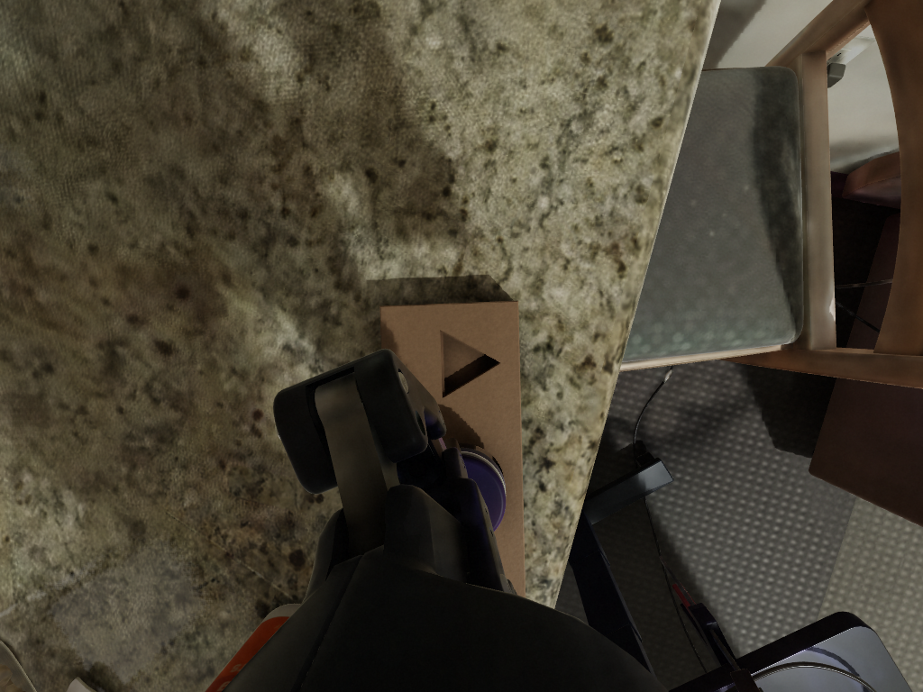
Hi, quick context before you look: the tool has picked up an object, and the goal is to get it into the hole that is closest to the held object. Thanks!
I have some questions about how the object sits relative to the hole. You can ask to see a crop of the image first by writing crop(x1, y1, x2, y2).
crop(380, 410, 550, 580)
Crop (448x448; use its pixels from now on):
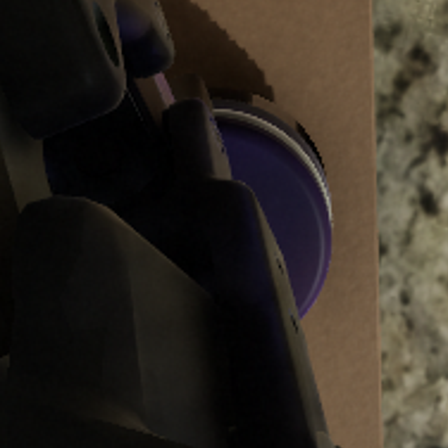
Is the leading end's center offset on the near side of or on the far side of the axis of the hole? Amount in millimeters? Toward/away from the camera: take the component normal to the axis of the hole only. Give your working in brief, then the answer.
Leading end at (219, 207), hole at (222, 190)
Gap along the axis ≈ 14.2 mm
Pushed straight in, it lands at (227, 177)
Its miss has a component of 14.3 px to the near side
Scale that way ≈ 4.97 px/mm
Offset = 14.3 / 4.97 = 2.9 mm
Final answer: 2.9 mm to the near side
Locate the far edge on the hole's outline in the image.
(198, 287)
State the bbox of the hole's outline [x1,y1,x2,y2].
[120, 88, 327, 291]
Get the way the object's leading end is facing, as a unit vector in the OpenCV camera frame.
[0.10, -0.03, 0.99]
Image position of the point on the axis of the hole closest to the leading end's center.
(214, 221)
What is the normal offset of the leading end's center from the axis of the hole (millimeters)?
2.9
